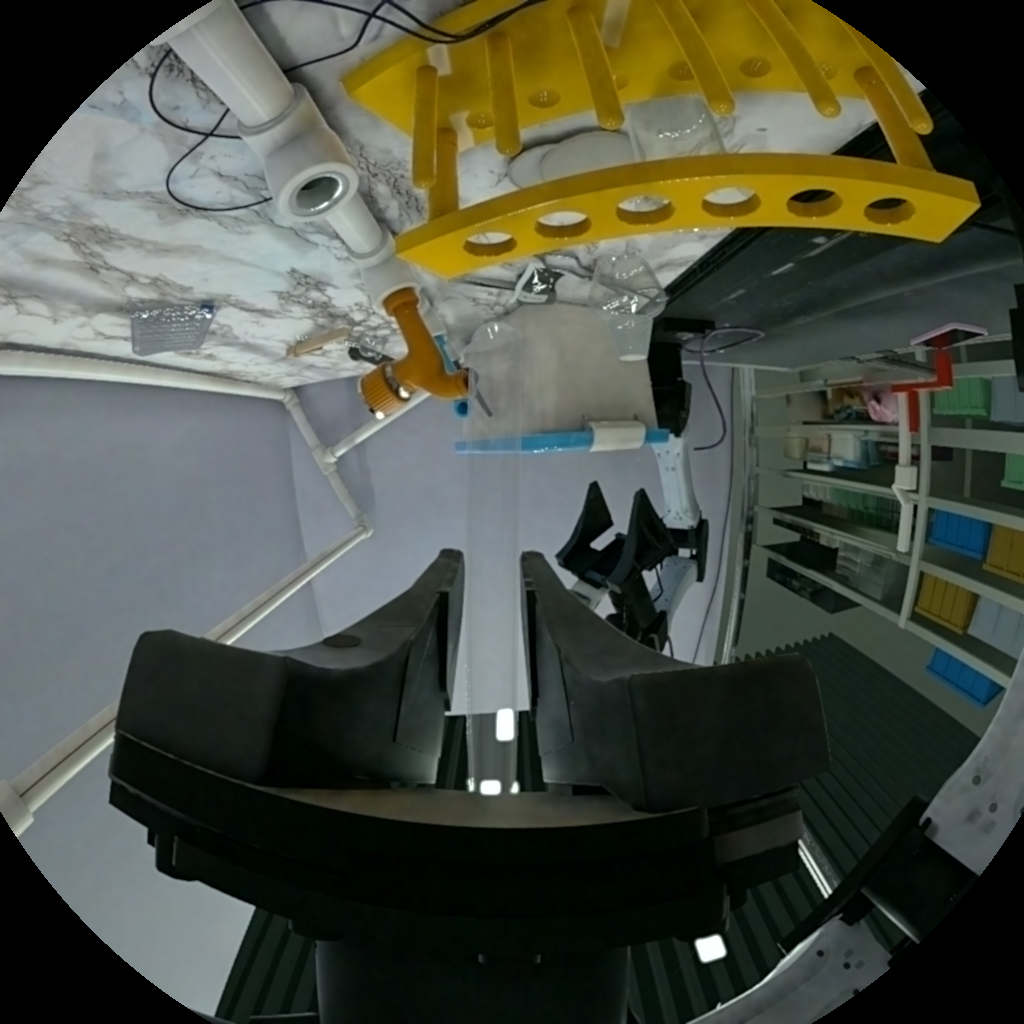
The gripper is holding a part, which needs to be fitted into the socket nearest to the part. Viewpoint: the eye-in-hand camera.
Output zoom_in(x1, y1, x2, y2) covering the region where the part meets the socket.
zoom_in(310, 180, 640, 510)
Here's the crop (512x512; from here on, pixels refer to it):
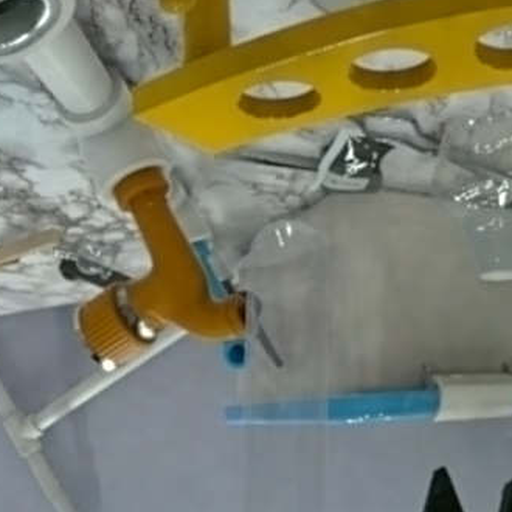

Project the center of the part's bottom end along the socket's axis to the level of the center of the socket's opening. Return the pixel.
x=281, y=102

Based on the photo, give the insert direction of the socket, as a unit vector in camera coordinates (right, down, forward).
[-0.07, -0.98, -0.17]

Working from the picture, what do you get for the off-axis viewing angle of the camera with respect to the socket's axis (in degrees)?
63

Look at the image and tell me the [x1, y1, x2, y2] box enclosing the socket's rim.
[237, 82, 320, 118]

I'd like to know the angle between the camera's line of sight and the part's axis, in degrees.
62

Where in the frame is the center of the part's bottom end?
x=289, y=224

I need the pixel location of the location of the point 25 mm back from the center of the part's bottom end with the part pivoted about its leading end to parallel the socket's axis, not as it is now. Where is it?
x=296, y=319

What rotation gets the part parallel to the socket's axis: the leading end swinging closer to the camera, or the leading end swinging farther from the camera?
closer

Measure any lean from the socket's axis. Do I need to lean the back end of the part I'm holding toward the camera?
No.

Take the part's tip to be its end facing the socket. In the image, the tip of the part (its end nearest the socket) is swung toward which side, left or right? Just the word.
right

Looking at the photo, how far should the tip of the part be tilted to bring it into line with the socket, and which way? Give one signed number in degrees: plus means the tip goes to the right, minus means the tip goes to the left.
-5°

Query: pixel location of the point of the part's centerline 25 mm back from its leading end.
x=287, y=314

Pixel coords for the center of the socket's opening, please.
x=279, y=101

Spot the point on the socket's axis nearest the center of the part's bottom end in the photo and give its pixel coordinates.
x=287, y=224

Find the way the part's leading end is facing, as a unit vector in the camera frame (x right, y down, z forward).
[0.01, -1.00, 0.03]
